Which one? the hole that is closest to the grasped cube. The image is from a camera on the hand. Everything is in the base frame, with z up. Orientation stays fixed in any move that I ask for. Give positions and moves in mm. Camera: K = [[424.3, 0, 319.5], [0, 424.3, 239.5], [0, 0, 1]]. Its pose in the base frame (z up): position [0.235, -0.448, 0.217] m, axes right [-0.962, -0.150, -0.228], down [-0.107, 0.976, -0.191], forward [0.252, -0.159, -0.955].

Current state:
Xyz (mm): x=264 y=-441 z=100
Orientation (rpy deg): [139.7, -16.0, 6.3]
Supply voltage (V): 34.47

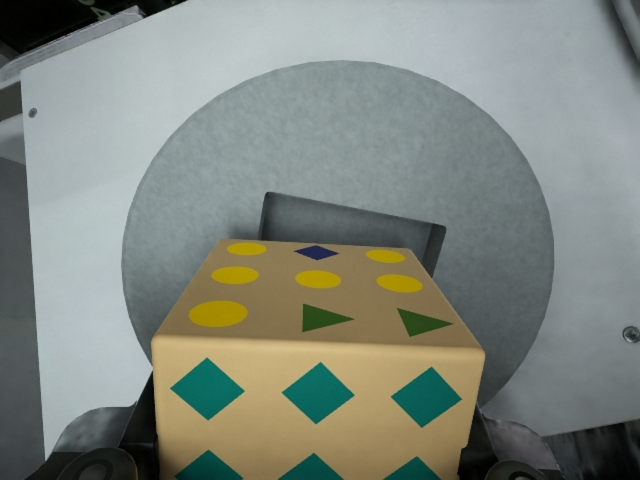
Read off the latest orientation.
[139.7, -16.0, 6.3]
